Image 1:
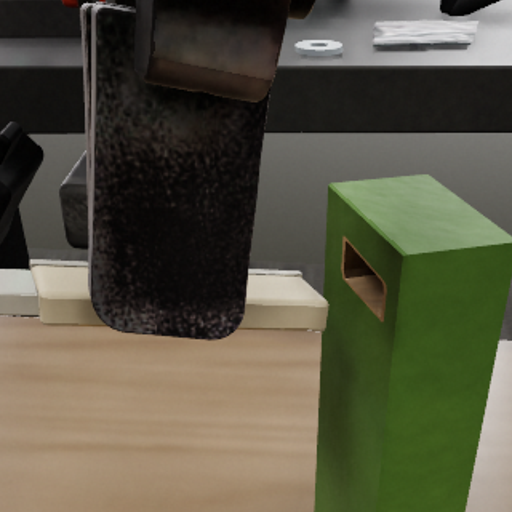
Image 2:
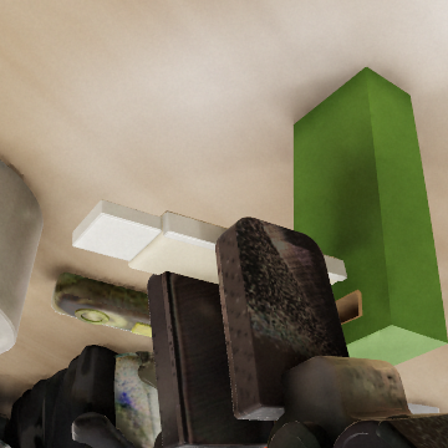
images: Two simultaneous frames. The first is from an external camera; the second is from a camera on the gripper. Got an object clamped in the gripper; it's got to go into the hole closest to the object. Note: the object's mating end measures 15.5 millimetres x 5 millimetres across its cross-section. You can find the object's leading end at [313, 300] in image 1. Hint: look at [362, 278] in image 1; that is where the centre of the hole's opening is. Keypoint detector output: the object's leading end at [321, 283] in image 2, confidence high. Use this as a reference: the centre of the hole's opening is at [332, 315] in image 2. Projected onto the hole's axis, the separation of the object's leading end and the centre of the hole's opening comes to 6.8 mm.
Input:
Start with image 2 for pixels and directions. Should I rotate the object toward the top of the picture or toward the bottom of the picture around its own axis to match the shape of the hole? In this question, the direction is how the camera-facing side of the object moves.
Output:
down
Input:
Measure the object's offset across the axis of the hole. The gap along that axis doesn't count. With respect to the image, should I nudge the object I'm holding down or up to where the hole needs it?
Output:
down
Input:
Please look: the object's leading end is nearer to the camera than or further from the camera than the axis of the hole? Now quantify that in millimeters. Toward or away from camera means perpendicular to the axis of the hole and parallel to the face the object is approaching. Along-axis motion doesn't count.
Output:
nearer, 0.9 mm
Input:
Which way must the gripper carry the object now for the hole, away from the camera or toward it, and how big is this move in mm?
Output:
Away from the camera, 0.9 mm.
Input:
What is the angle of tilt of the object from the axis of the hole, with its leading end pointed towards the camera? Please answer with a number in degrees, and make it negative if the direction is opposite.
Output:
-5
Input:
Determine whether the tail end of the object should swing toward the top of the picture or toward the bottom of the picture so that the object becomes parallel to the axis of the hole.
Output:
up
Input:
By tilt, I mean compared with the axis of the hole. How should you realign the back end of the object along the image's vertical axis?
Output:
Tilt it up
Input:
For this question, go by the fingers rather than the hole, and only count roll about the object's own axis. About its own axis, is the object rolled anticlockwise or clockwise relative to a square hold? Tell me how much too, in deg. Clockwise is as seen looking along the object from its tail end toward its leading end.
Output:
anticlockwise, 1 deg
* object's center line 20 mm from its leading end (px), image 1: [193, 296]
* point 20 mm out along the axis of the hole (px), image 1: [240, 293]
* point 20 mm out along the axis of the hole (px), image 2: [261, 290]
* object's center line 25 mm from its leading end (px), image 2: [228, 262]
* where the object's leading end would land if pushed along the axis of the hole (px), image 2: [344, 292]
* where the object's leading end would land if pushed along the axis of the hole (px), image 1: [351, 295]
